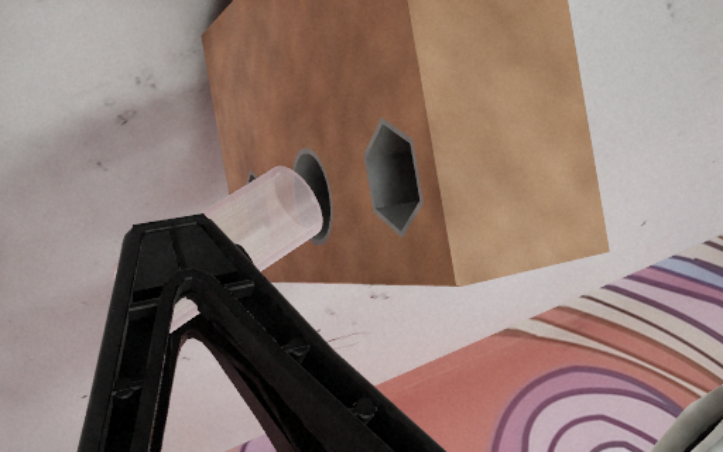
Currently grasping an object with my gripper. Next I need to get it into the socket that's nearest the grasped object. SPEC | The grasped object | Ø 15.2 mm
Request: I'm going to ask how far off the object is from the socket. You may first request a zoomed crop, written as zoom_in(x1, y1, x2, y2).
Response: zoom_in(180, 110, 380, 310)
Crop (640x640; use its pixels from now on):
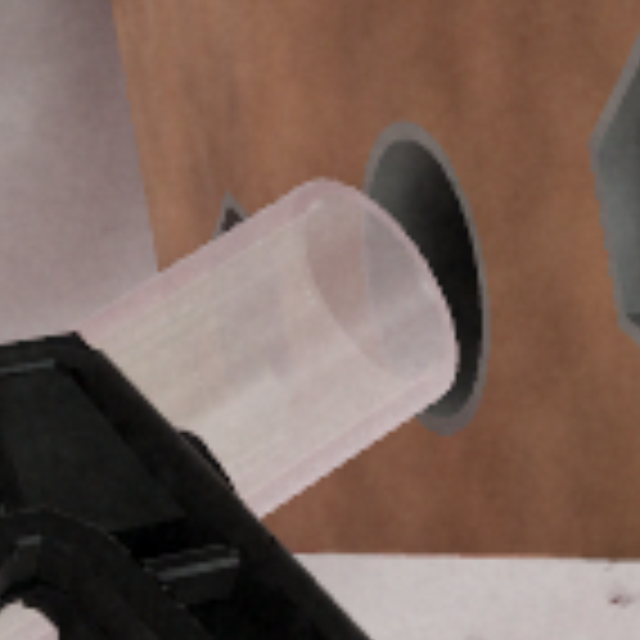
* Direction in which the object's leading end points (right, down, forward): [0.71, -0.49, 0.51]
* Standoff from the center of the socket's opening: 3.1 mm
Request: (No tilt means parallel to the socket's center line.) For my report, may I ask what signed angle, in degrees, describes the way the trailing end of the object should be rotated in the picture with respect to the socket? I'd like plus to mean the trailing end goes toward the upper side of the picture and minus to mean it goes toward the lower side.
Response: +21°
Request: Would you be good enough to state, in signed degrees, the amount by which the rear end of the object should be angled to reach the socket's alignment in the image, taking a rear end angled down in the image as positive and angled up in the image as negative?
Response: -21°
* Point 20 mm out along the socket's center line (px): (105, 329)
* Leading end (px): (373, 290)
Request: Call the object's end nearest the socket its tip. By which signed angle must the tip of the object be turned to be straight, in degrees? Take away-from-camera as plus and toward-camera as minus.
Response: -8°
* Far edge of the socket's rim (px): (370, 287)
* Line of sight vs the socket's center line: 67°
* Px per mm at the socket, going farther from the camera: 6.3
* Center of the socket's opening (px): (421, 279)
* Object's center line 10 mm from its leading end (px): (245, 372)
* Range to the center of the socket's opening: 15.5 cm
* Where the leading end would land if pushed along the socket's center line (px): (420, 283)
